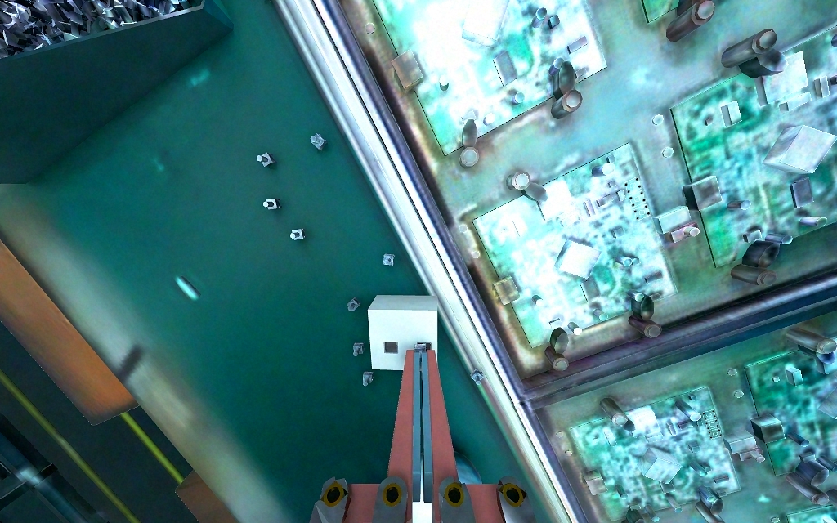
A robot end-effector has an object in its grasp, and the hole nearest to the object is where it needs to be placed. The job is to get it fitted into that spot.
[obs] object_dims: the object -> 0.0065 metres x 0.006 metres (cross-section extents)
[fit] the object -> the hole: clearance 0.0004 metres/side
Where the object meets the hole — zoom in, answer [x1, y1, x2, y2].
[370, 280, 470, 380]
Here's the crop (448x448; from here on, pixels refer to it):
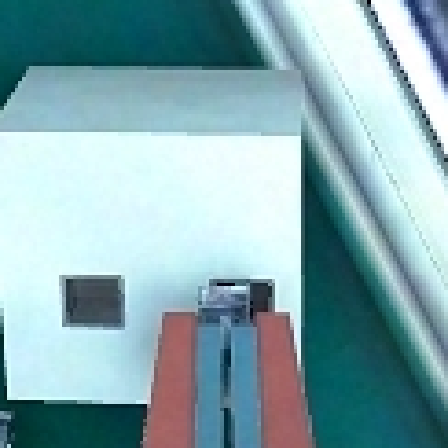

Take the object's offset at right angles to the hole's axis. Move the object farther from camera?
Yes

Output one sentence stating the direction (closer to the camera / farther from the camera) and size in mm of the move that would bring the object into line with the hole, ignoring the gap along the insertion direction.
Move it 2 mm farther from the camera.

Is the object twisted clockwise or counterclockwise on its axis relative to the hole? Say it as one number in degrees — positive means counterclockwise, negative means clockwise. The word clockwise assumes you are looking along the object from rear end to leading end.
5

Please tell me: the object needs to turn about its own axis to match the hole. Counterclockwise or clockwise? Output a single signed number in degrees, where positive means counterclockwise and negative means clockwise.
-5

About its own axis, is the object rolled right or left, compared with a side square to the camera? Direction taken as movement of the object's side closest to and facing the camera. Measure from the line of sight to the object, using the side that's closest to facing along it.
left

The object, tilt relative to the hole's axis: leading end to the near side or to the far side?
near side
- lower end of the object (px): x=227, y=296
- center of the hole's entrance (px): x=242, y=305
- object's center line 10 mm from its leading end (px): x=226, y=353
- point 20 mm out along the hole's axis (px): x=233, y=401
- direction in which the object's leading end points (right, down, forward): [0.02, -0.42, 0.91]
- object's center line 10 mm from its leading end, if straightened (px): x=222, y=340
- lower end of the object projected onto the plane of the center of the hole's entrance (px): x=228, y=288
